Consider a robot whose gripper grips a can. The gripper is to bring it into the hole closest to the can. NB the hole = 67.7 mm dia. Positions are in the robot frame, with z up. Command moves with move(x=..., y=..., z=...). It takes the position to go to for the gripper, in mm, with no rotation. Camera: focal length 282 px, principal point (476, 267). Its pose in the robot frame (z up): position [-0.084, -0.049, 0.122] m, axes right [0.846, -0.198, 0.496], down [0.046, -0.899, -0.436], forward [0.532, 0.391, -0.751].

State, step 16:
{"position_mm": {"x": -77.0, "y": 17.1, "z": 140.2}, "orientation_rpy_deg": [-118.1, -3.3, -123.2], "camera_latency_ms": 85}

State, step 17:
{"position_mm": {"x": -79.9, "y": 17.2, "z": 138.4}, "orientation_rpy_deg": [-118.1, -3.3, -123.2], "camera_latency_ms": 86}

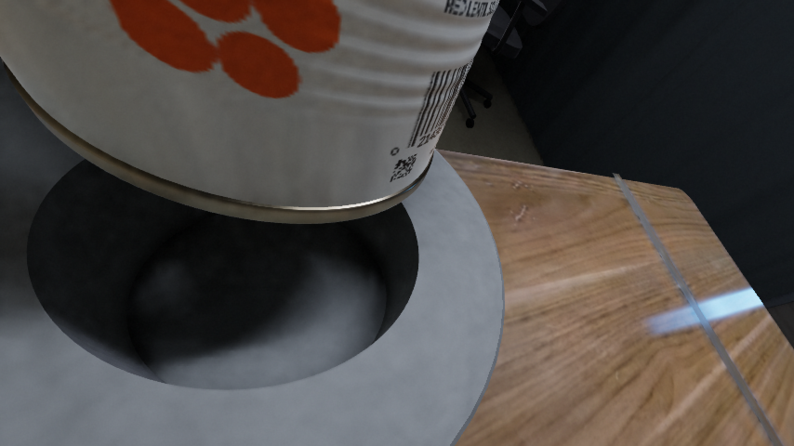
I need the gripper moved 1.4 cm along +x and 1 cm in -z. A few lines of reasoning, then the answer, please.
Now at {"x": -79.9, "y": 17.2, "z": 138.4}
Move by {"x": 14.0, "y": 0.0, "z": -10.0}
x: -79.9 + 14.0 = -65.9
y: 17.2 + 0.0 = 17.2
z: 138.4 - 10.0 = 128.4
=> move(x=-65.9, y=17.2, z=128.4)
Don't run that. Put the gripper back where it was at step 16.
move(x=-77.0, y=17.1, z=140.2)
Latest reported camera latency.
86 ms
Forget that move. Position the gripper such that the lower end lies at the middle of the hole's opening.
move(x=-79.8, y=-5.9, z=121.4)
